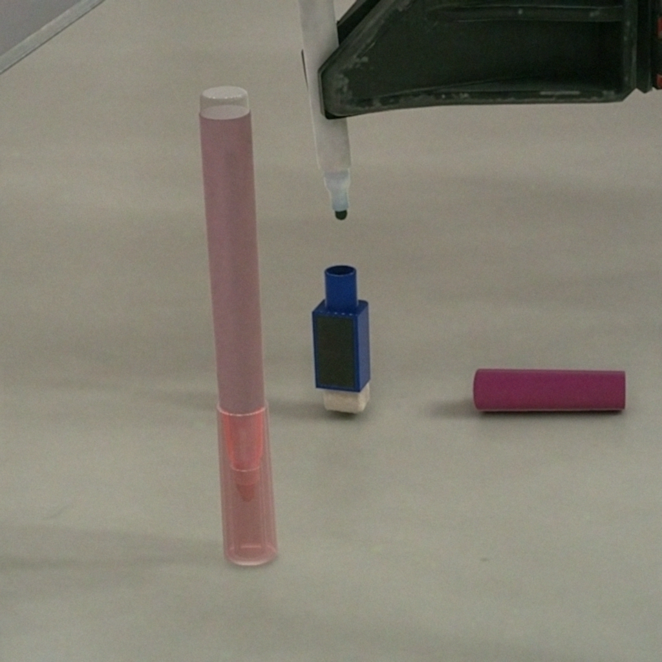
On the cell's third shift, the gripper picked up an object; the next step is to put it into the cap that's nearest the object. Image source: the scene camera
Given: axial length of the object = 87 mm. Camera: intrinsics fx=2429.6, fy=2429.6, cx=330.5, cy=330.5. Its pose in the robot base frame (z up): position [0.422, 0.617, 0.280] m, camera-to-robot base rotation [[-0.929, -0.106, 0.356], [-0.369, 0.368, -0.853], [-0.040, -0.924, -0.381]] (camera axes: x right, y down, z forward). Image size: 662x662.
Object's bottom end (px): (341, 220)
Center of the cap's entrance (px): (340, 270)
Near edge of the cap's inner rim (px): (340, 275)
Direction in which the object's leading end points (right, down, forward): [0.12, 0.91, 0.41]
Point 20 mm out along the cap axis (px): (337, 201)
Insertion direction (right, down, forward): [0.04, 0.92, 0.38]
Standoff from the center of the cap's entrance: 14 mm
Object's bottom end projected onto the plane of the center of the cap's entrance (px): (343, 266)

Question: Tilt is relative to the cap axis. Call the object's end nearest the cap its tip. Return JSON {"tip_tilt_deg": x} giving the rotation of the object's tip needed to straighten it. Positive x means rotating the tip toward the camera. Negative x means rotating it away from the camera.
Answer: {"tip_tilt_deg": 1.8}

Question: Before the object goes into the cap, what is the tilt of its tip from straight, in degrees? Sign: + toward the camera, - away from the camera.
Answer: -1.8°

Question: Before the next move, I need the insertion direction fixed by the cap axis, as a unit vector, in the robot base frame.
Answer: [0.00, 0.00, -1.00]

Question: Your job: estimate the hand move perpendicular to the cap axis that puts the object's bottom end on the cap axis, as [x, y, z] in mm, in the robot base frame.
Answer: [-0.1, 2.9, 0.0]

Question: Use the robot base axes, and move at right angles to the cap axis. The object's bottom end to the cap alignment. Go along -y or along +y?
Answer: +y

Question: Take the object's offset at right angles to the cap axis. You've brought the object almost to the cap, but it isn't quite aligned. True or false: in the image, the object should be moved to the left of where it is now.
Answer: True

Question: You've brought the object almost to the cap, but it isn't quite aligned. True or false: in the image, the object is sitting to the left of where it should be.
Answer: False

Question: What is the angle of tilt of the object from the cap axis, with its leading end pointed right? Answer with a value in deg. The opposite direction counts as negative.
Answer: 4.3

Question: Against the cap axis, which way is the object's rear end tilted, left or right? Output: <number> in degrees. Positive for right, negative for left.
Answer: -4.3

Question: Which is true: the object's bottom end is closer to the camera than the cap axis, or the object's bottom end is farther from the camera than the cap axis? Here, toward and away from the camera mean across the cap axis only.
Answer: Farther

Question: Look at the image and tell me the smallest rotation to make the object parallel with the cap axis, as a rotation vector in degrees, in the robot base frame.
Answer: [3, -3, 0]
